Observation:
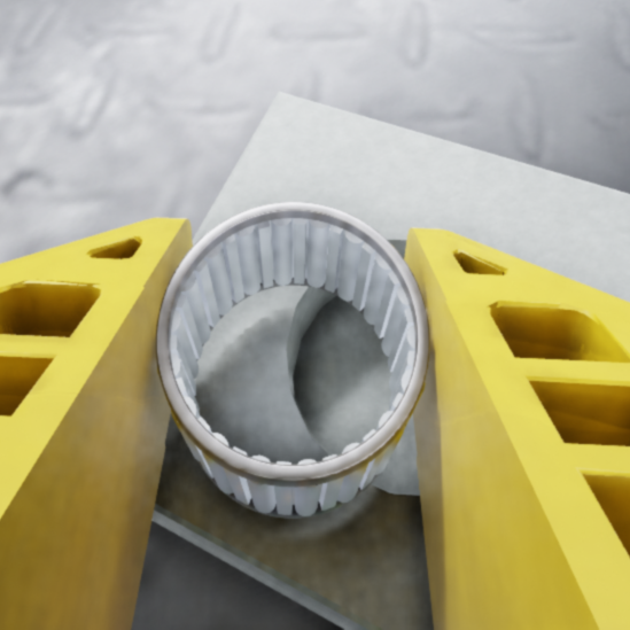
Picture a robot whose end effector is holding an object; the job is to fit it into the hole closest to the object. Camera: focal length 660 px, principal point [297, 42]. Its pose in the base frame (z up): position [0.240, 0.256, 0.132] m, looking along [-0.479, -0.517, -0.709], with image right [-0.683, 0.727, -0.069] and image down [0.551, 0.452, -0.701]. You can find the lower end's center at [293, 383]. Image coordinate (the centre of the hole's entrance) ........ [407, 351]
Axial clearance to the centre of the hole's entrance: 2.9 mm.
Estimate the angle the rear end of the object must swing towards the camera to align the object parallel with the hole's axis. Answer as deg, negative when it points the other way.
0
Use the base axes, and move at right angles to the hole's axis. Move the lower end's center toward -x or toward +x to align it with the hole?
-x
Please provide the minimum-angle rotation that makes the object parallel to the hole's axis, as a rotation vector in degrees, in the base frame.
[3, 2, 0]
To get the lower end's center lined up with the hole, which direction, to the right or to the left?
Right
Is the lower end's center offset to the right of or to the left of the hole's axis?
Left
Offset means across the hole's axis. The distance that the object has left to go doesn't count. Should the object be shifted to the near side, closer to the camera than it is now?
No
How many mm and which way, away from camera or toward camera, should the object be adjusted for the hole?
5.5 mm away from the camera.
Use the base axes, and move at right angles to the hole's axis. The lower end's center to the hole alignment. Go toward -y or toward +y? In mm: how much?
8.9 mm +y
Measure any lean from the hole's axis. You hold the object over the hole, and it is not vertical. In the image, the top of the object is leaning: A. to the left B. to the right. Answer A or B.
B
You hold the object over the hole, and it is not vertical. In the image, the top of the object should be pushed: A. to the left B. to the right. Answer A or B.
A
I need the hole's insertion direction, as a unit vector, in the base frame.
[0.00, 0.00, -1.00]
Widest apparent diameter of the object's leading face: 243 px
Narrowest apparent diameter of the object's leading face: 222 px
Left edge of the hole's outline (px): [286, 350]
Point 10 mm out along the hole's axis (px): [411, 324]
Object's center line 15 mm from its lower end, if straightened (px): [284, 343]
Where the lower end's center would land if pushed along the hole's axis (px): [294, 390]
